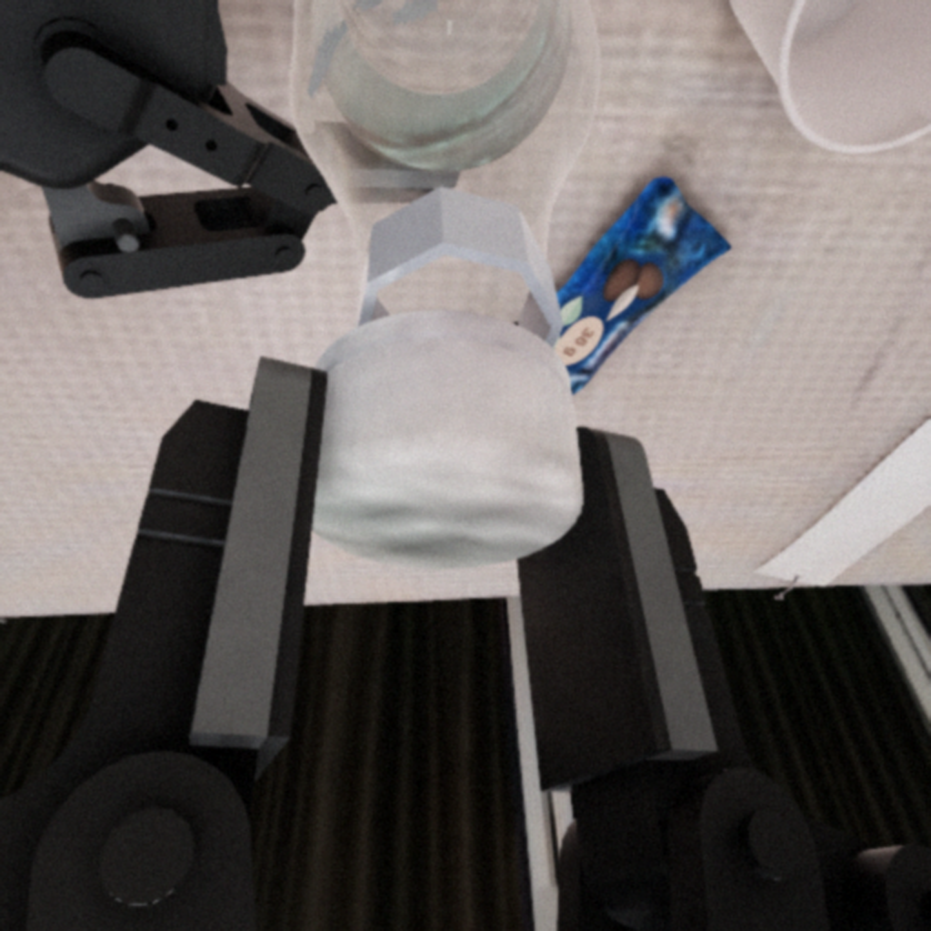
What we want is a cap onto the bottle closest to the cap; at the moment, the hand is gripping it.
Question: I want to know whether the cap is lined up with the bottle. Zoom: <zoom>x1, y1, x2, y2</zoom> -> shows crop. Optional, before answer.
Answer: <zoom>170, 140, 610, 580</zoom>
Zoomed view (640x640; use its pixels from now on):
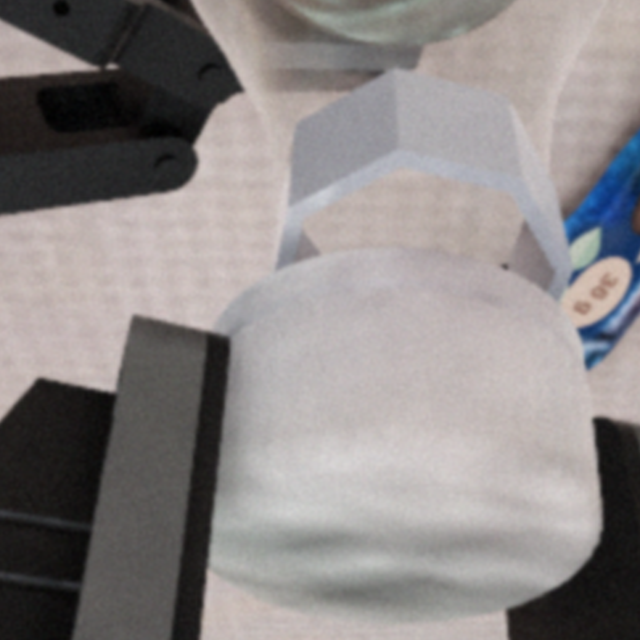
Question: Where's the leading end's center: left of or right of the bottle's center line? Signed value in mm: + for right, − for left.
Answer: -2.2
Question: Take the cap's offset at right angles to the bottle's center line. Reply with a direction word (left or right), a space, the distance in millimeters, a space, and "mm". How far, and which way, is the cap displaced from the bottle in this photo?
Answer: left 2.2 mm
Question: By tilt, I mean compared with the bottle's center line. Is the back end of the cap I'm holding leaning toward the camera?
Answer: No.
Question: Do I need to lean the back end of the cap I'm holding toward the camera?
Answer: Yes.
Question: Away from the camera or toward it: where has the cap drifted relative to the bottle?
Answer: Away from it
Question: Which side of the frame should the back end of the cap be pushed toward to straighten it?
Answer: Right
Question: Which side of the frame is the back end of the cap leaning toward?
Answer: Left
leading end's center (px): (396, 373)
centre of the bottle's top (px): (419, 288)
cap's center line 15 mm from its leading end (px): (395, 533)
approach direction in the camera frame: [-0.04, -0.74, 0.67]
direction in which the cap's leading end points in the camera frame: [-0.01, -0.87, 0.49]
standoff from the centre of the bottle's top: 6.0 mm
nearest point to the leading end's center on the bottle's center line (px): (421, 333)
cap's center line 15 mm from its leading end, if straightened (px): (399, 509)
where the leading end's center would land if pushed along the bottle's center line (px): (395, 327)
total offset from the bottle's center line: 4.7 mm
